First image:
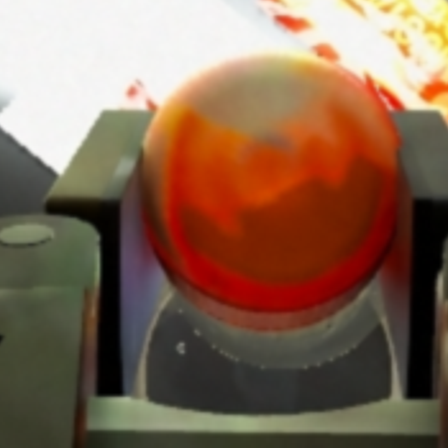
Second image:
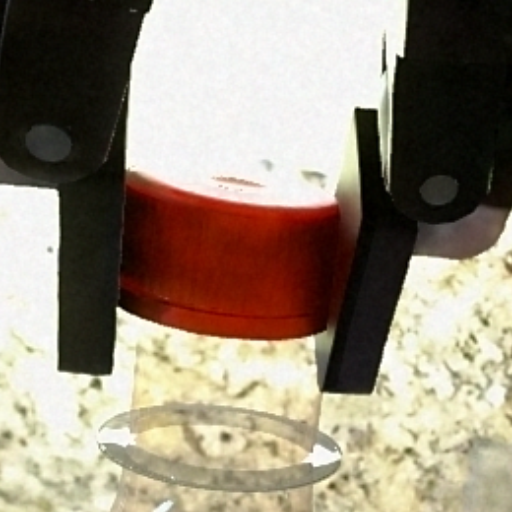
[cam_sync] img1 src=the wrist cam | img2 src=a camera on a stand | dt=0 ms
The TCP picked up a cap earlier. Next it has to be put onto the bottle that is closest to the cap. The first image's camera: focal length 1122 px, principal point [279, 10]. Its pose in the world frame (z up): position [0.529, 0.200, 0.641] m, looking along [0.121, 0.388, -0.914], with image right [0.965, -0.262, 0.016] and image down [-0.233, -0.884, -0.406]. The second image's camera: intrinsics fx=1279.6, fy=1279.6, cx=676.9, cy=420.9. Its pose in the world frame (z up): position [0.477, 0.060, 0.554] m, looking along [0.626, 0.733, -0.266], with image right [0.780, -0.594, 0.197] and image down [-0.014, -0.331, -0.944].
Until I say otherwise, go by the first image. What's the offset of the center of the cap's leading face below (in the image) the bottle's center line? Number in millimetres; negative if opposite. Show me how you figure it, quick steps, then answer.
Lower end at [270, 203], bottle at [283, 240]
Gap along the axis ≈ 19.3 mm
Pushed straight on, it lands at [269, 239]
Its miss has a component of 1.4 px up in the image
Scale that way ≈ 7.41 px/mm
Offset = 1.4 / 7.41 = 0.2 mm
So: -0.2
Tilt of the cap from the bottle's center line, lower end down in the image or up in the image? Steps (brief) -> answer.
Lower end at [270, 203]
10 mm back along its center line: [271, 186]
If it were straight, that would be at [271, 181]
The difference has a component of 4.7 px down in the image
At about 8.83 px/mm, that's 4.7 / 8.83 = 0.5 mm
Its top leans asin(0.5 / 10) = 3° that way, so its lower end points up in the image
So: Up
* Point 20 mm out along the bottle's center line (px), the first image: [287, 204]
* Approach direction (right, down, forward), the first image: [-0.02, 0.41, 0.91]
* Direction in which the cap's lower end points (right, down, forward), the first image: [-0.02, 0.36, 0.93]
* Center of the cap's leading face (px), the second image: [223, 305]
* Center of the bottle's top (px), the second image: [224, 438]
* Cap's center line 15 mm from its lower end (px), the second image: [235, 198]
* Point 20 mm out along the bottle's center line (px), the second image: [239, 302]
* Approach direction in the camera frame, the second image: [-0.20, 0.94, 0.27]
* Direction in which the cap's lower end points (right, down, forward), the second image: [-0.22, 0.92, 0.31]
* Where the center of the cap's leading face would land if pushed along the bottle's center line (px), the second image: [209, 436]
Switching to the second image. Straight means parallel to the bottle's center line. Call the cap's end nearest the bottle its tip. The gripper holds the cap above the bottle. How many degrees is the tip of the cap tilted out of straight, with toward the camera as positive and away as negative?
-3°
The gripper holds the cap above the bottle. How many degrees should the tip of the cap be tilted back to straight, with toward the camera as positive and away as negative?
+3°
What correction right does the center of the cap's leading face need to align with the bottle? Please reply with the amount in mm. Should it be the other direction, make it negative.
2.0
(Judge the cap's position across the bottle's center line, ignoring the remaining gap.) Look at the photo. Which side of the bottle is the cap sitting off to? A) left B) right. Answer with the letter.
A
